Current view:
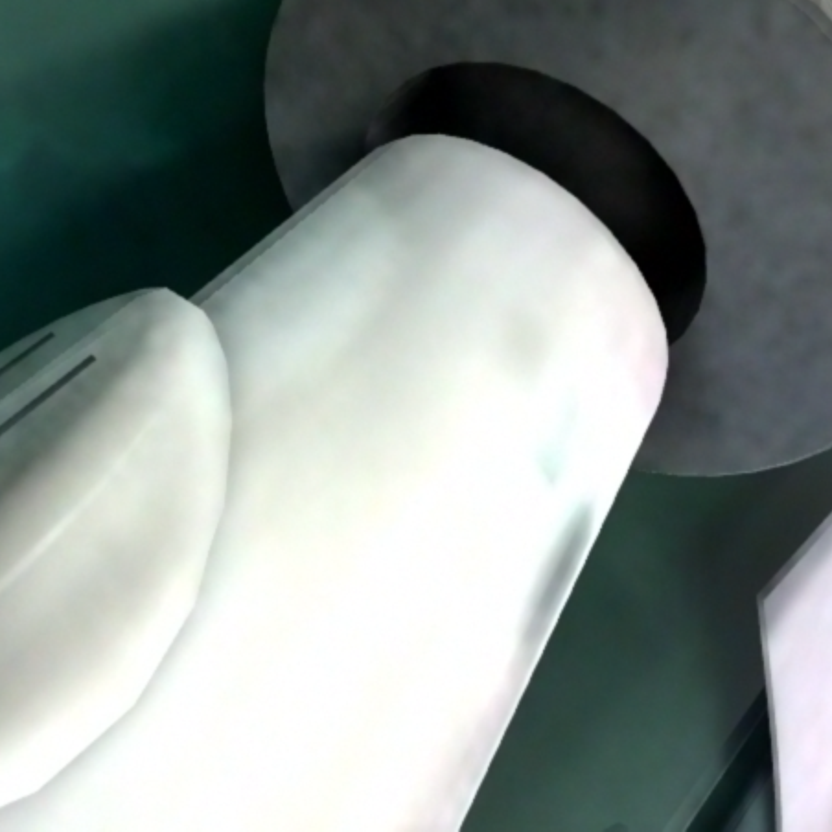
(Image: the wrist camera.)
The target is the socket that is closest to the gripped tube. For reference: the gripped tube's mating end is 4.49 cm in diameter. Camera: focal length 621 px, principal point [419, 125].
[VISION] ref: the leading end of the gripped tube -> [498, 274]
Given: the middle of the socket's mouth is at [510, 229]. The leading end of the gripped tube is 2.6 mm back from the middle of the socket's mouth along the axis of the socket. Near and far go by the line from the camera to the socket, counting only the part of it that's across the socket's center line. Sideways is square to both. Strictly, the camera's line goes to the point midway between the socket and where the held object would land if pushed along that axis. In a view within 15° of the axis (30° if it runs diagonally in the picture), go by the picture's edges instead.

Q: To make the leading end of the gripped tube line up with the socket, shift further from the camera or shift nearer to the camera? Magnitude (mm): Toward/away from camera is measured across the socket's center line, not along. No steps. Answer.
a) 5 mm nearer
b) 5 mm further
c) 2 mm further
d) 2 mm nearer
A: a
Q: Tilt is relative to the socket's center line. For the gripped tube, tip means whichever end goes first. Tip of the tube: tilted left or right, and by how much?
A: Right by 3°
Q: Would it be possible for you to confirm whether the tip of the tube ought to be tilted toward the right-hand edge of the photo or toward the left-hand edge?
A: It ought to be tilted toward the left-hand edge.
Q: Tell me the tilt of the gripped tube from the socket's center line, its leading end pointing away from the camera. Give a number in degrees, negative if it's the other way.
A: -6
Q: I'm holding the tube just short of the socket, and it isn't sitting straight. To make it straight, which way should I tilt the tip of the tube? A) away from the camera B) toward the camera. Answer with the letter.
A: A
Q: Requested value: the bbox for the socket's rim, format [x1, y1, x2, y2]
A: [364, 61, 705, 369]
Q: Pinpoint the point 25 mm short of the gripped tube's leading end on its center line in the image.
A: [371, 432]
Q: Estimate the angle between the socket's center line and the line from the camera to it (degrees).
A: 46
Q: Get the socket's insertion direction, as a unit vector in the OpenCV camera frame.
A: [0.53, -0.46, 0.71]
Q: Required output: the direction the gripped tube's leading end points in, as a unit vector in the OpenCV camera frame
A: [0.60, -0.50, 0.62]
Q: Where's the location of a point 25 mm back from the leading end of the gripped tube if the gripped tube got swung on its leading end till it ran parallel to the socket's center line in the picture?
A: [388, 434]
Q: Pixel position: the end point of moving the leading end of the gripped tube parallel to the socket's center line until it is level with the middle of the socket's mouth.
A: [507, 262]
